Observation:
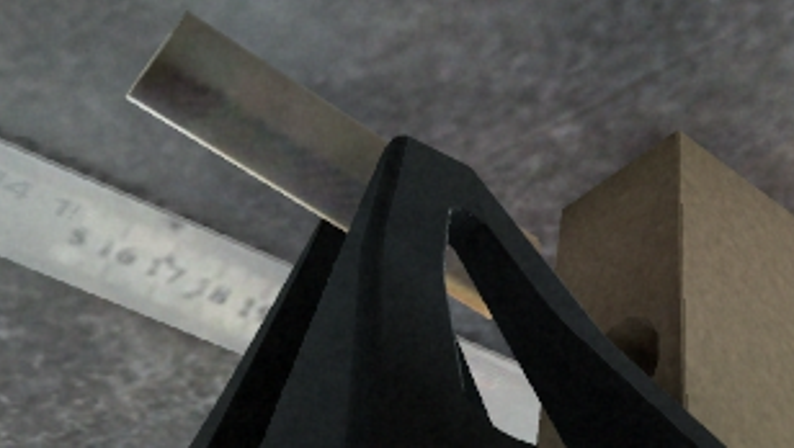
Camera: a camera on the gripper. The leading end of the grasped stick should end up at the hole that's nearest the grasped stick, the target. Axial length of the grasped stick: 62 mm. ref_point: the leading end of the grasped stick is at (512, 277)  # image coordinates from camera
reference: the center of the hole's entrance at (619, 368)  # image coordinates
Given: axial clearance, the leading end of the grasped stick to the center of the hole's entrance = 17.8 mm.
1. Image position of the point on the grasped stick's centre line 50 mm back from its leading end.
(232, 103)
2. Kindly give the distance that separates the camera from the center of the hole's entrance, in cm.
15.0 cm
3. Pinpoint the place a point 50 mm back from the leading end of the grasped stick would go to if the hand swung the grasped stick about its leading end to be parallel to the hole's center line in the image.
(234, 99)
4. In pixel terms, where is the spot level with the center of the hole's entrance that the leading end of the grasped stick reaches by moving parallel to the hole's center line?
(598, 333)
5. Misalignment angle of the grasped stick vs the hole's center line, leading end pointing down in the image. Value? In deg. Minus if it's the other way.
-1
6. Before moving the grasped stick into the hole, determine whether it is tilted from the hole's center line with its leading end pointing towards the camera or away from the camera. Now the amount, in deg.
0 degrees
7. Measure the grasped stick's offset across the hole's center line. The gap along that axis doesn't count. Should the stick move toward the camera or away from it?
toward
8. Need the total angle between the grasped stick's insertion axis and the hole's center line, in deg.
1 degree
